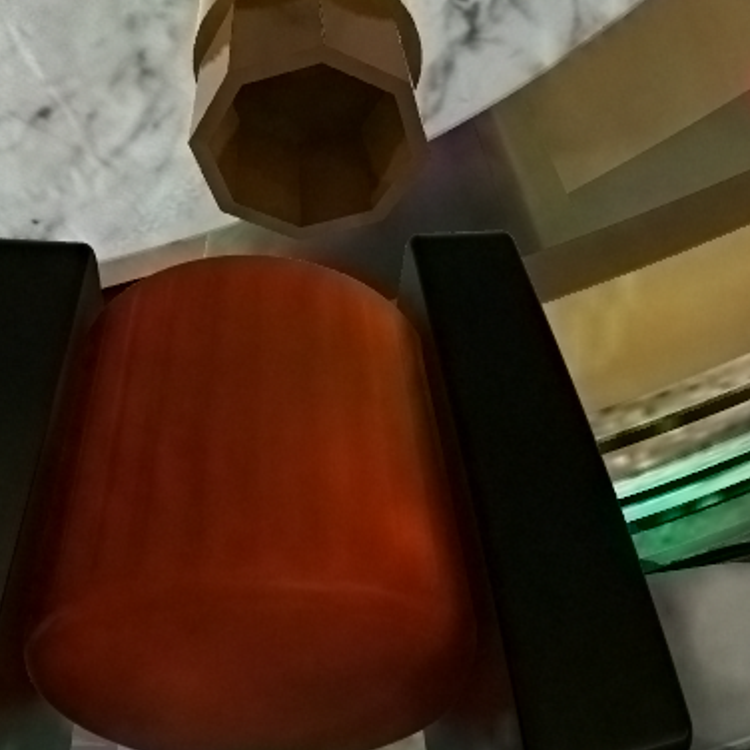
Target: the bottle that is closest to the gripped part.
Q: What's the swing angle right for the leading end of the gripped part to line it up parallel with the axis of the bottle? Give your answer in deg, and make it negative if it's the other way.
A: 1
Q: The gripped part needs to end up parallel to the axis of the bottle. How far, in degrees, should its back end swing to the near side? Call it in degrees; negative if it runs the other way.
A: -10
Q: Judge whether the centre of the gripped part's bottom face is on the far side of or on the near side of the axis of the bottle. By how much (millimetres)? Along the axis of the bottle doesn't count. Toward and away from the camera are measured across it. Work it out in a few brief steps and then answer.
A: Leading end at [256, 395], bottle at [312, 151]
Gap along the axis ≈ 18.6 mm
Pushed straight on, it lands at [261, 209]
Its miss has a component of 57.3 px to the far side
Scale that way ≈ 9.72 px/mm
Offset = 57.3 / 9.72 = 5.9 mm
Answer: far side, 5.9 mm
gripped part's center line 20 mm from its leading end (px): [249, 667]
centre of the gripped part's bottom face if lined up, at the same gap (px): [322, 338]
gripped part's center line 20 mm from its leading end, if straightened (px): [246, 691]
